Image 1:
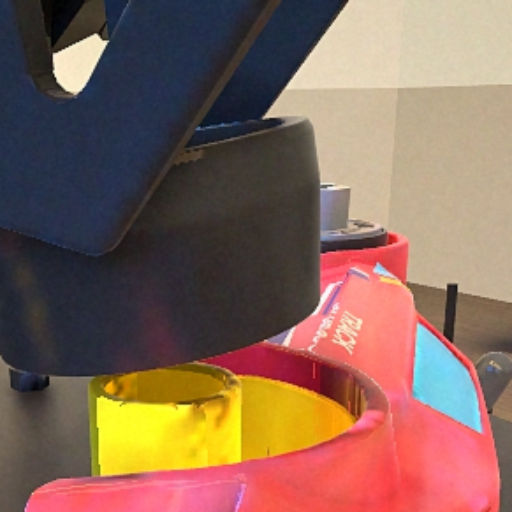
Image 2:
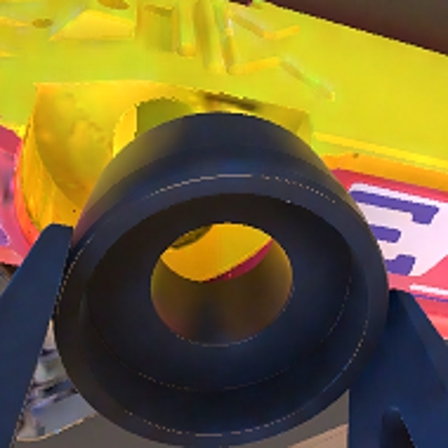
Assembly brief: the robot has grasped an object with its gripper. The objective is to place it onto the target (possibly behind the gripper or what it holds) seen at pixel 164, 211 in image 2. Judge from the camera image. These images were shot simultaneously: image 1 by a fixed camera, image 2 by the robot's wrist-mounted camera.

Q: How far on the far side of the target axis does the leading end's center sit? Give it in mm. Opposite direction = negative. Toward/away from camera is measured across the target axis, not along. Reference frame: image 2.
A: -0.1
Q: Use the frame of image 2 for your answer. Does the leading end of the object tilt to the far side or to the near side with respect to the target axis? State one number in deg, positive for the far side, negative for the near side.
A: 9
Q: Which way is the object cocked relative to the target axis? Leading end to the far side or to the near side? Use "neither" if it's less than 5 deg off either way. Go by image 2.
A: Far side
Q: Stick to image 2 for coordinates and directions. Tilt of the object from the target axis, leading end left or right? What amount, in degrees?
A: 0 deg
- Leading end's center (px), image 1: (159, 321)
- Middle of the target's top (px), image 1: (164, 380)
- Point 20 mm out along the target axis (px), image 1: (161, 225)
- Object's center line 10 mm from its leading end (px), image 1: (146, 249)
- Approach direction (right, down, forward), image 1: [0.02, 0.94, 0.35]
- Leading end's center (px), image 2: (214, 228)
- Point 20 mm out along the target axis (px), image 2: (166, 299)
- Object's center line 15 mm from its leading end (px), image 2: (222, 285)
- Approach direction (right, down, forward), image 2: [-0.14, -0.46, 0.88]
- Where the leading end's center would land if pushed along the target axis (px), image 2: (212, 206)
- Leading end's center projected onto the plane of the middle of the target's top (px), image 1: (160, 362)
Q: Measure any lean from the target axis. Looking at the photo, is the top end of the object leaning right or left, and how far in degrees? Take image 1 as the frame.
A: Left, 9°
